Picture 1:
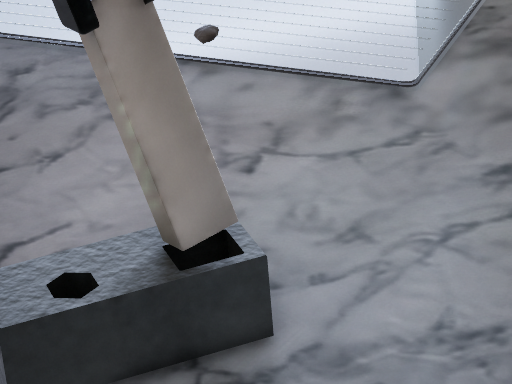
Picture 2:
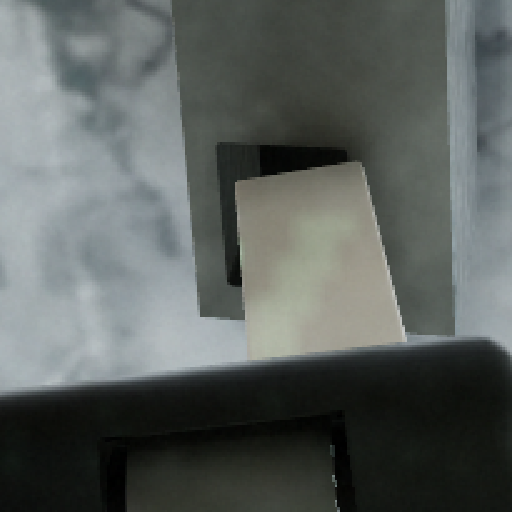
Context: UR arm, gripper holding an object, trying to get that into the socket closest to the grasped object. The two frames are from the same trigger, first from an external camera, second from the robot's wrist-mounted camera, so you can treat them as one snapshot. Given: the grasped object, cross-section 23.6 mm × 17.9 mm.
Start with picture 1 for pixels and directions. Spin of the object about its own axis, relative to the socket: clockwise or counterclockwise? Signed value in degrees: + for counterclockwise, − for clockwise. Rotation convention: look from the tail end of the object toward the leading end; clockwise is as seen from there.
7
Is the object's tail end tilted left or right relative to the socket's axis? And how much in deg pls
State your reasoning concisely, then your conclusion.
Leading end at (201, 231)
50 mm back along its center line: (150, 105)
If it were straight, that would be at (188, 106)
The difference has a component of 37.5 px left
At about 2.92 px/mm, that's 37.5 / 2.92 = 12.8 mm
Its tail end leans asin(12.8 / 50) = 15° that way, so its leading end points right
=> 15° left
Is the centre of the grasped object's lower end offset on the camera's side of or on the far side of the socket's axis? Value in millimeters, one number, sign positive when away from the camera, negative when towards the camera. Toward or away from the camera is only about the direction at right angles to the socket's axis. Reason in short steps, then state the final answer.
Picture 1: leading end at (201, 231), socket at (203, 249)
Picture 2: leading end at (311, 247), socket at (285, 219)
Let g be the gap along the axis, d the offset away from picture 1's camera, and s the offset to the right in picture 1
s ≈ -0.1 mm
In picture 1 it looks 6.4 mm out along the axis: 0.85 g + 0.52 d = 6.4
In picture 2 it looks 4.6 mm across the axis (right is positive): 1.0 d + 0.01 s = 4.6
Solving: g = 4.7 mm, d = 4.6 mm
=> 4.6
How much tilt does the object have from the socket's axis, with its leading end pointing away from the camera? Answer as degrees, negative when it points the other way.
-10
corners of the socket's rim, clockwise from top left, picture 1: (161, 246), (225, 228), (244, 253), (179, 271)
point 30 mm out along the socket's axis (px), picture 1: (195, 175)
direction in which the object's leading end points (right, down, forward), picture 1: [0.34, 0.88, 0.35]
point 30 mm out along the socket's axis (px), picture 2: (245, 346)
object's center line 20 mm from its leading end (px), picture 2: (320, 306)
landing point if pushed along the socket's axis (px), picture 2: (316, 228)
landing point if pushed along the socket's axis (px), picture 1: (202, 243)
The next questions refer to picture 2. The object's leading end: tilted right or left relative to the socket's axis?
left
